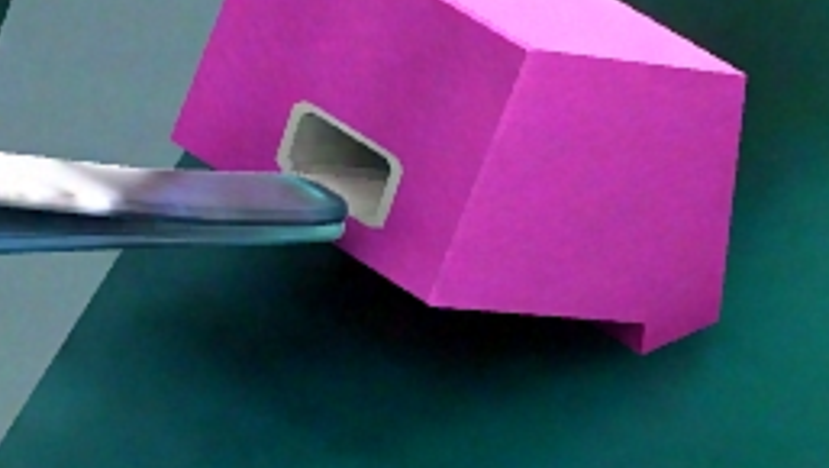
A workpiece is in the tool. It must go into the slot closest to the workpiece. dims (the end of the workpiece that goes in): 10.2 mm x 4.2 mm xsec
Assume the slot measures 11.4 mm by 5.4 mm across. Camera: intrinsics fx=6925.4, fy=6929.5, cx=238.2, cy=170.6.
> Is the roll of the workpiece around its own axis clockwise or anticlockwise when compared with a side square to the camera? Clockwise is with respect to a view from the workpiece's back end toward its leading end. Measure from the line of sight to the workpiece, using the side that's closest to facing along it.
Clockwise
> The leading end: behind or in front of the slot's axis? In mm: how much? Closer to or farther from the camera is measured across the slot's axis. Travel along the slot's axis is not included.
In front, 2 mm
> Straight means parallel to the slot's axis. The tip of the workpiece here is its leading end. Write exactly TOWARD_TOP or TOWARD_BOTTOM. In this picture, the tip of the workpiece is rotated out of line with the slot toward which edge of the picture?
TOWARD_TOP
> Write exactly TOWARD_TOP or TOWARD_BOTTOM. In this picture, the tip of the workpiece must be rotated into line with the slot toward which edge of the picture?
TOWARD_BOTTOM
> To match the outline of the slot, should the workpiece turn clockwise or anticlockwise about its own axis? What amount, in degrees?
Clockwise, 3 deg
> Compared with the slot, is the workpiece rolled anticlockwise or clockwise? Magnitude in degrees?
Anticlockwise, 3 deg
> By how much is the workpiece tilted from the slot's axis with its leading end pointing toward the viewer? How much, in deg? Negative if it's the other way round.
2
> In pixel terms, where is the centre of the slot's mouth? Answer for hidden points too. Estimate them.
(338, 164)
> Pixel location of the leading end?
(325, 206)
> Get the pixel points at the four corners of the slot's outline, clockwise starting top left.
(305, 107), (396, 163), (372, 222), (282, 165)
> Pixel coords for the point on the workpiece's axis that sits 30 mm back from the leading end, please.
(69, 201)
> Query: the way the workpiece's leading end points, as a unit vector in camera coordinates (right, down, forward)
[0.69, 0.02, 0.72]
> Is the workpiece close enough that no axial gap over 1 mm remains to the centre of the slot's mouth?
No
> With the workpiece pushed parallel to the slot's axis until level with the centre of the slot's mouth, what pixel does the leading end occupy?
(356, 209)
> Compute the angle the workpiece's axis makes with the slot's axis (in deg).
4 deg
